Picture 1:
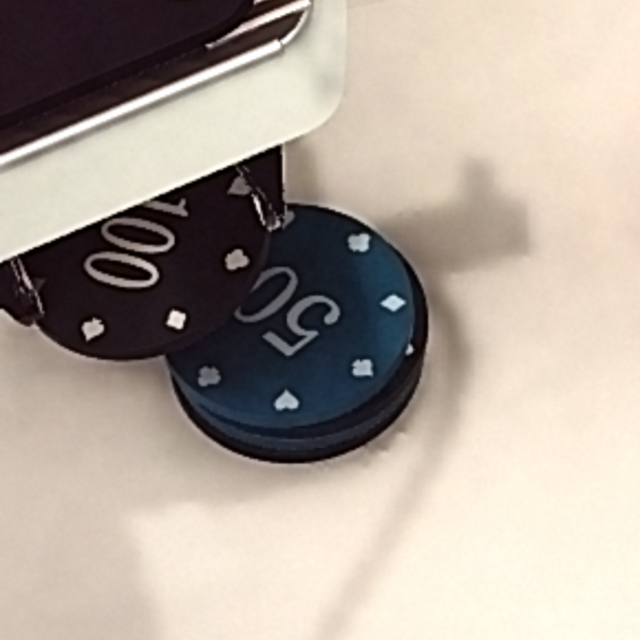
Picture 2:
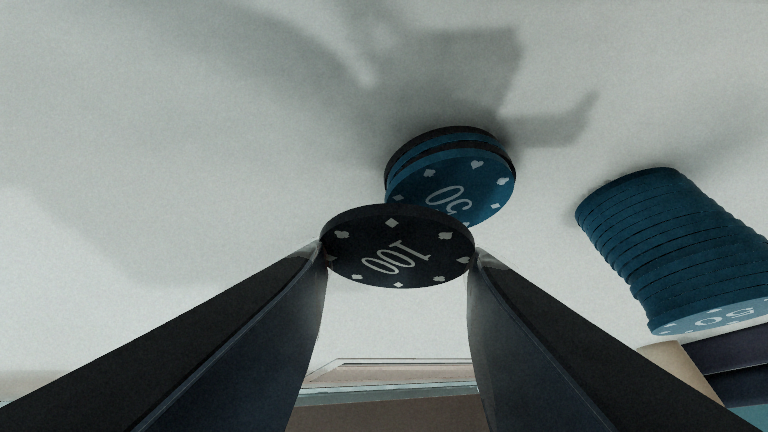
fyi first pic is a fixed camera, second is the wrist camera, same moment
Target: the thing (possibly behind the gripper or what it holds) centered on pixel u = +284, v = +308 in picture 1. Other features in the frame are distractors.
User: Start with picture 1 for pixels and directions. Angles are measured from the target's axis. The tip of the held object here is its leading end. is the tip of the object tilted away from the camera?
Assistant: yes
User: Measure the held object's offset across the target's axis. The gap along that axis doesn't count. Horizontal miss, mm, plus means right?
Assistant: -19.5 mm
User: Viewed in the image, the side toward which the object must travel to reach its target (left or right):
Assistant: Right
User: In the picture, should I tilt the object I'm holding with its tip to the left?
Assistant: Yes
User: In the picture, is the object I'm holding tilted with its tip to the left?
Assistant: No
